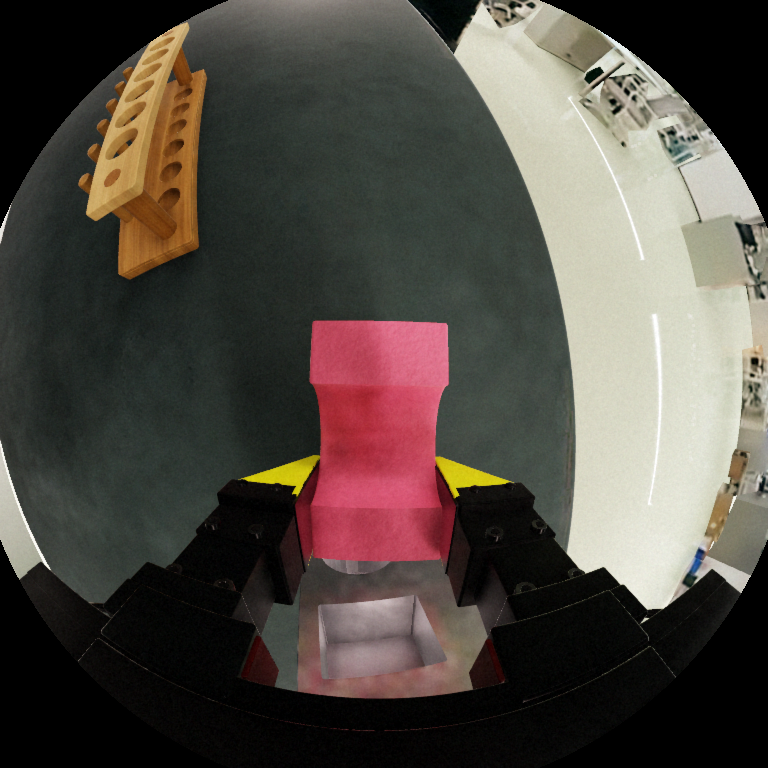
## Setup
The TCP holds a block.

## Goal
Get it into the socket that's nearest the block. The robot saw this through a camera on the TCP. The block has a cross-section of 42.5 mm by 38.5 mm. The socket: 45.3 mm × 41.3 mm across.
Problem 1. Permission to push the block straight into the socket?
Not yet. Tilt the block's back end 7.0 degrees to the near side, pivoting on its leading end. Roll it 10.3 degrees counterclockwise, as seen from its back end. Shift the block 19.1 mm to the near side. Then slide it straight in.
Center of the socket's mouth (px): [376, 634]
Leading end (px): [376, 536]
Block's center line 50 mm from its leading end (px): [378, 408]
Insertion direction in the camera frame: [0.00, 1.00, 0.05]
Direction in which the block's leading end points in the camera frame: [-0.02, 1.00, -0.07]
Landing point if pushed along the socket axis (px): [377, 603]
